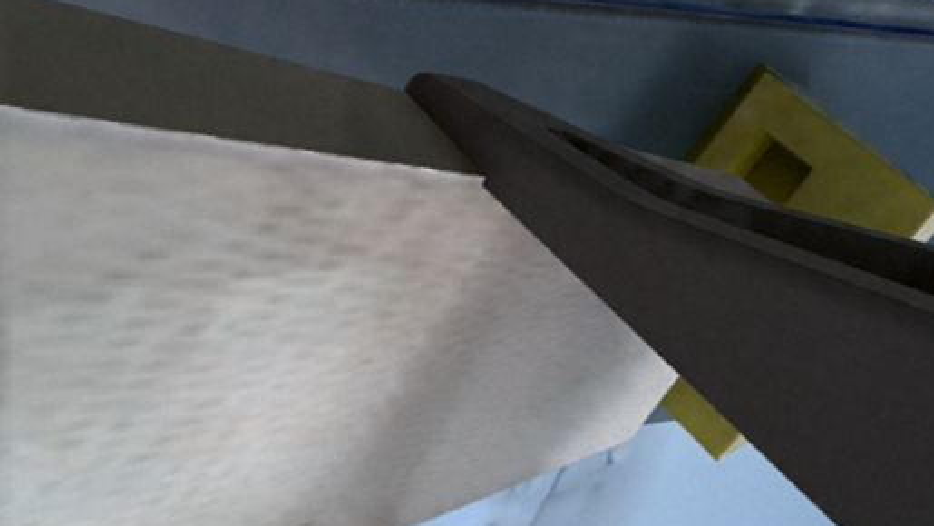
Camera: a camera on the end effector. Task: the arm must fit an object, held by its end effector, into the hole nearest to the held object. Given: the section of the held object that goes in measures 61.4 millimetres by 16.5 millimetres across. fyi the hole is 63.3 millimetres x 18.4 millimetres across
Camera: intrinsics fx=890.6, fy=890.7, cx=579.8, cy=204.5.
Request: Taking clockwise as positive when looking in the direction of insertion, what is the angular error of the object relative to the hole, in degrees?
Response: -2°
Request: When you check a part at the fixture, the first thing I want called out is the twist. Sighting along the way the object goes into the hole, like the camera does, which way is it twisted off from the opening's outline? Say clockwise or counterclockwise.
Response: counterclockwise
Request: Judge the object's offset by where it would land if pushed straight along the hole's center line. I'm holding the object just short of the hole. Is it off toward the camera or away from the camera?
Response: It's off toward the camera.
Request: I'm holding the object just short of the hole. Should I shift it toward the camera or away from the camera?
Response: I should shift it away from the camera.
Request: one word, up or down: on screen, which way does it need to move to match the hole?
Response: up
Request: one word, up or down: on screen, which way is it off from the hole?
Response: down
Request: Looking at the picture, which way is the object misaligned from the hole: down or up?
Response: Down
